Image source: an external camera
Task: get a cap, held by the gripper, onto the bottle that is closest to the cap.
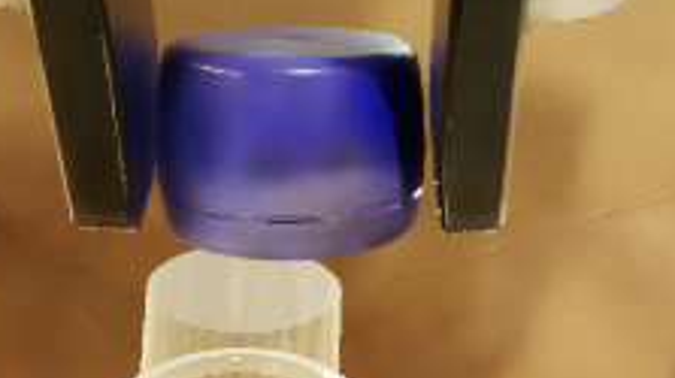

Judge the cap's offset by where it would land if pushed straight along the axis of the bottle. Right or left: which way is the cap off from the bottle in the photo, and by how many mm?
Right, 5.5 mm
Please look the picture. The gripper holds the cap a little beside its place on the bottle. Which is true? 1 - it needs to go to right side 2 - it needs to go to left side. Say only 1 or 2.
2
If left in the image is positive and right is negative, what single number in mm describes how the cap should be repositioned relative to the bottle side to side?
+5.5 mm
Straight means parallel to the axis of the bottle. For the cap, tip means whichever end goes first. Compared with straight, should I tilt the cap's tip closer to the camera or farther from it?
Farther from the camera.
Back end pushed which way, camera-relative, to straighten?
Toward the camera.
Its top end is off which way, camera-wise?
Away from the camera.
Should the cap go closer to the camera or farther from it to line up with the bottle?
Closer
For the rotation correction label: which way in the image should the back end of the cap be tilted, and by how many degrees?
Right, 3.6°
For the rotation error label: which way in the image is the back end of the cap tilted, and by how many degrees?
Left, 3.6°
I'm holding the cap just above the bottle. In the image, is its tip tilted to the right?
Yes
